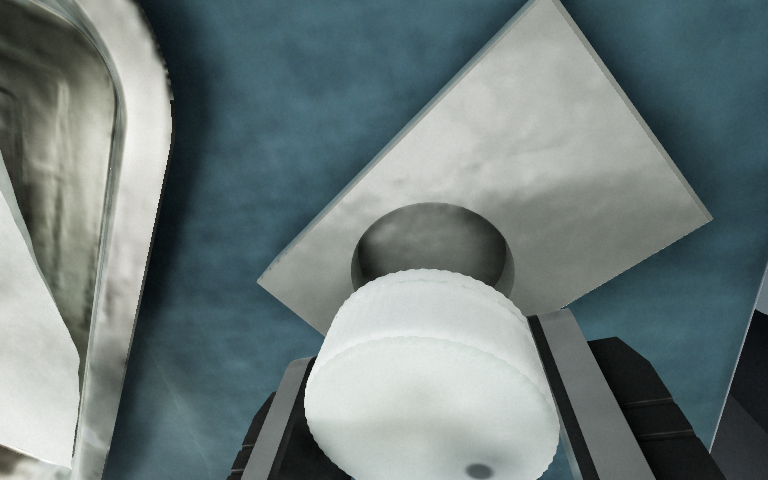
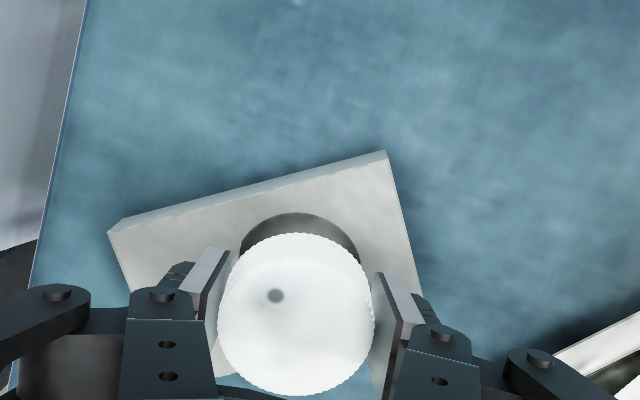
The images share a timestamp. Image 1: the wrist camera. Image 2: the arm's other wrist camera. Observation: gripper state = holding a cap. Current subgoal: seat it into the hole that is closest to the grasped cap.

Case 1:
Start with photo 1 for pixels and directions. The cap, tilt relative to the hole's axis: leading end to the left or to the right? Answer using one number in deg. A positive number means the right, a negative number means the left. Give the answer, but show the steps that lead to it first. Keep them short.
Leading end at [429, 354]
10 mm back along its center line: [426, 395]
If it were straight, that would be at [429, 395]
The difference has a component of 3.0 px to the left
At about 5.69 px/mm, that's 3.0 / 5.69 = 0.5 mm
Its tail end leans asin(0.5 / 10) = 3° that way, so its leading end points to the right
=> +3
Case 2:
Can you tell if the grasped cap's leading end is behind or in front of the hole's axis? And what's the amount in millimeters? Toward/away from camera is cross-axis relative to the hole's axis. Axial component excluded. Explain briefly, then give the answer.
Photo 1: leading end at [429, 354], hole at [430, 278]
Photo 2: leading end at [297, 298], hole at [297, 273]
Let g be the gap along the axis, d the offset away from photo 1's camera, and s the offset to the right in photo 1
s ≈ -0.4 mm
In photo 1 it looks 15.3 mm out along the axis: 0.54 g + 0.84 d = 15.3
In photo 2 it looks 6.9 mm out along the axis: 0.41 g - 0.87 d - 0.25 s = 6.9
Solving: g = 23.4 mm, d = 3.2 mm
=> Behind, 3.2 mm
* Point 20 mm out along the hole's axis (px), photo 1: [431, 330]
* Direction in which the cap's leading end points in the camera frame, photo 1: [0.16, -0.44, 0.88]
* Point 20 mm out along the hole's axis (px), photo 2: [292, 301]
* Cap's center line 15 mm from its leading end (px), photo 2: [296, 326]
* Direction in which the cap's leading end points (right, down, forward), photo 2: [-0.01, -0.32, 0.95]
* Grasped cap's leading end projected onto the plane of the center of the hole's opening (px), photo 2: [303, 265]
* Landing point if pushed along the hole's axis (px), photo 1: [428, 288]
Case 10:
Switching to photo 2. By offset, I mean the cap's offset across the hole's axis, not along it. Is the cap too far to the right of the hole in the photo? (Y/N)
Y
